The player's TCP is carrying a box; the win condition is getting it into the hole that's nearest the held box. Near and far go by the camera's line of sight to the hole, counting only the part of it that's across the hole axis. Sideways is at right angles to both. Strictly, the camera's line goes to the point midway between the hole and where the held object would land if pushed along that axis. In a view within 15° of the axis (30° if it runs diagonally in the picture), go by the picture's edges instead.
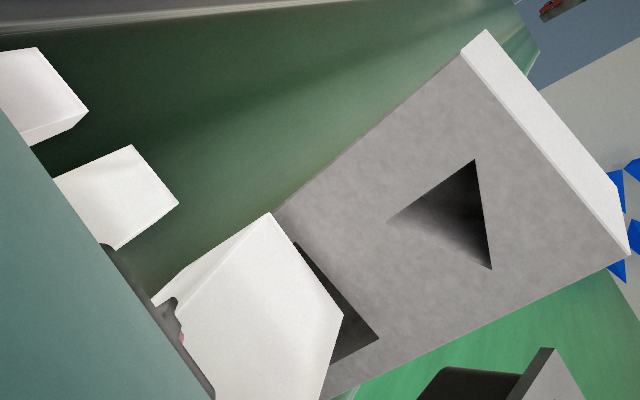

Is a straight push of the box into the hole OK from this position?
Not yet. Tilt the box's tail end 5.6° to the left and 13.8° further from the camera, pivoting on its leading end. Turn it 7.0° anticlockwise, as seen from its tail end. Move the box 17.6 mm to the right and 5.6 mm further from the camera. Then guide it straight in.

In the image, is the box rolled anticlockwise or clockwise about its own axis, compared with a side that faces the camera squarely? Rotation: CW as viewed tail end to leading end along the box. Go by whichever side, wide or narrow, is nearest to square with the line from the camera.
clockwise
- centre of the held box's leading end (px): (262, 291)
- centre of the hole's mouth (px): (301, 313)
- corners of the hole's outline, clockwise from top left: (230, 291), (295, 241), (380, 338), (306, 377)
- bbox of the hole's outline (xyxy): [230, 241, 380, 377]
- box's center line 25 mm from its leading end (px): (241, 323)
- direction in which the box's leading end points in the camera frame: [0.19, -0.28, 0.94]
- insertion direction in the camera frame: [0.40, -0.39, 0.83]
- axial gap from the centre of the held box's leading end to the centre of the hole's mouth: 10.1 mm
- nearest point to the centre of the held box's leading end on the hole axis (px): (290, 328)
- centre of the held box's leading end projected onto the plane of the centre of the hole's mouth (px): (274, 278)
